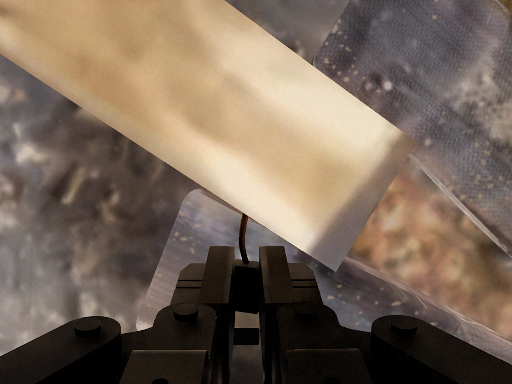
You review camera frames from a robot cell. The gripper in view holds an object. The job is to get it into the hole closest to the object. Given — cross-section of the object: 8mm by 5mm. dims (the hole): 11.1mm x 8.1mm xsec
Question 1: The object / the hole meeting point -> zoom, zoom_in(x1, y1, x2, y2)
zoom_in(170, 190, 330, 350)
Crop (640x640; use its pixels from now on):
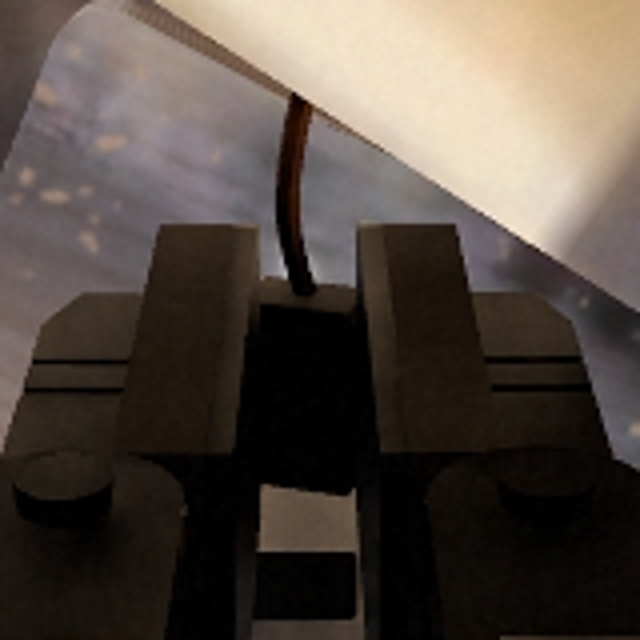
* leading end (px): x=306, y=475
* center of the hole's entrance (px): x=278, y=585
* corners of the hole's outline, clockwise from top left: x=203, y=552, x=357, y=551, x=357, y=620, x=196, y=621
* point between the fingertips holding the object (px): x=308, y=398
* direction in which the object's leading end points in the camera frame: [0.00, 0.96, 0.28]
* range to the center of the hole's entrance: 16.8 cm
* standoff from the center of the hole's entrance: 7 mm
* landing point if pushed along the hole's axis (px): x=307, y=556
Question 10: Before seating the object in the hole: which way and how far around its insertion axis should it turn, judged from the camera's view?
counterclockwise 17°
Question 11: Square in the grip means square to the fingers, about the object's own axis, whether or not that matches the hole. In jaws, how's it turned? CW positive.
+18°
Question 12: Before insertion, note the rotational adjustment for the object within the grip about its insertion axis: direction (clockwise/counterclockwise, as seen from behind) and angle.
Counterclockwise, 18°
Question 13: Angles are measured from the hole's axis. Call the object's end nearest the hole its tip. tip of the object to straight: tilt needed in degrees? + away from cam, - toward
+5°
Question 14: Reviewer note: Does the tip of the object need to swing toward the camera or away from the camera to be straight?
The tip needs to swing 5° away from the camera.
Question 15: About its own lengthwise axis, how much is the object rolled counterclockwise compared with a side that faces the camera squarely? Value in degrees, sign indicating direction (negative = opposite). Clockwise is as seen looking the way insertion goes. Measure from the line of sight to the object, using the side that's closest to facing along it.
-18
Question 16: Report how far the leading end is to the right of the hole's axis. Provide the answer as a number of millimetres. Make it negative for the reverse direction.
+2
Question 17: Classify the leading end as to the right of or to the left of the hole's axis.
right
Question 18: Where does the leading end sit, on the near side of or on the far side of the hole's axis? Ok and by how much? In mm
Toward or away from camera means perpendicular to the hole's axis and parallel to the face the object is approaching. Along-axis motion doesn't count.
3 mm to the far side
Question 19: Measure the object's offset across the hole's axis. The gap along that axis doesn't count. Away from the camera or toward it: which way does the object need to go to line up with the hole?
toward
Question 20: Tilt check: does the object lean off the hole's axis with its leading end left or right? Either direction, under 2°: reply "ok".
ok
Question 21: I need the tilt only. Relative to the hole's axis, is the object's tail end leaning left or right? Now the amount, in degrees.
1° right
